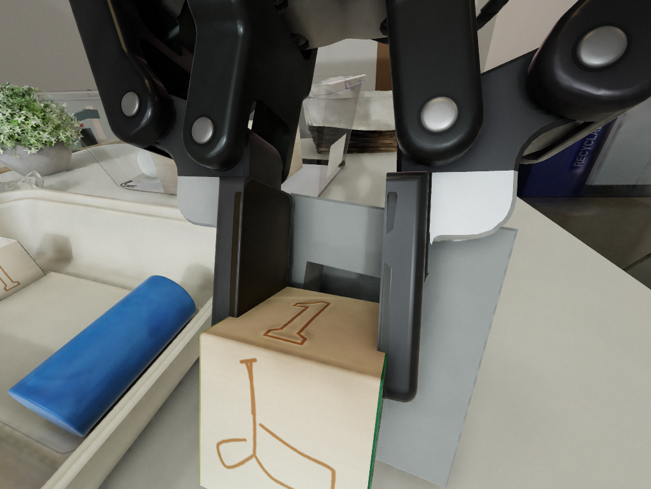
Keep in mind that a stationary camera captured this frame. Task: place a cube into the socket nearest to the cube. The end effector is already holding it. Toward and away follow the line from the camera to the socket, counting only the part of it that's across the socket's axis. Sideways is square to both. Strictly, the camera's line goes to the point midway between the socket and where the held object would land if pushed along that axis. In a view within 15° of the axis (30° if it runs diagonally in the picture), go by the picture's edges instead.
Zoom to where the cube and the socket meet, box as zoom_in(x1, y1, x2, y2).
zoom_in(210, 169, 530, 489)
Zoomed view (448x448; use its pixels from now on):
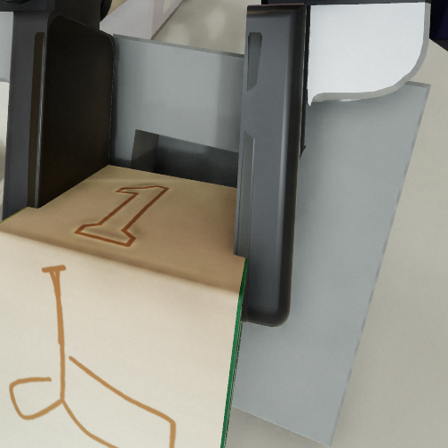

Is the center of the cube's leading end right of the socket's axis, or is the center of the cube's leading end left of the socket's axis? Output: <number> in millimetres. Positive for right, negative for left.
-2.0

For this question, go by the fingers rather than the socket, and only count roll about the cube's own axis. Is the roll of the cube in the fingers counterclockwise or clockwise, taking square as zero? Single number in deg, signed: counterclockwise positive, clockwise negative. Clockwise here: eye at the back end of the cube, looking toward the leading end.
-3

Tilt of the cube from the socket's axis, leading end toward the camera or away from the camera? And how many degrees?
toward, 1°

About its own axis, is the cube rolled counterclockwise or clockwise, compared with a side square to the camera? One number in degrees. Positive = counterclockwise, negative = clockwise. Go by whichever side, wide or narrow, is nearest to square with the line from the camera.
+23

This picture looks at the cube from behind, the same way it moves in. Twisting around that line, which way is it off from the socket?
Counterclockwise.

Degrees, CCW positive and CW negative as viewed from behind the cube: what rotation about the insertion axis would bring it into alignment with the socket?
-4°

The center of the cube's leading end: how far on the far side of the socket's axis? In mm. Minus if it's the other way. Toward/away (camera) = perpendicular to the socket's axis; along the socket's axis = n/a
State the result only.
+5.7

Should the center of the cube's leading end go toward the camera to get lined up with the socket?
yes

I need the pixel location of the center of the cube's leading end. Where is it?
(168, 252)

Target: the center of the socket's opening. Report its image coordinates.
(197, 222)

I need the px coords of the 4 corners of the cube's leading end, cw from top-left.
(100, 162), (259, 190), (240, 346), (92, 302)

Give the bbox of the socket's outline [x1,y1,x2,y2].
[114, 129, 295, 319]

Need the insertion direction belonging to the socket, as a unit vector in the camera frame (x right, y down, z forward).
[0.30, -0.11, 0.95]

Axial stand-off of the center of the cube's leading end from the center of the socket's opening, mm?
5.3 mm

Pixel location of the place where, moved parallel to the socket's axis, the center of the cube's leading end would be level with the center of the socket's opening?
(175, 239)

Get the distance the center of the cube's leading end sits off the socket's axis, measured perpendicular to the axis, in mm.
6.0 mm
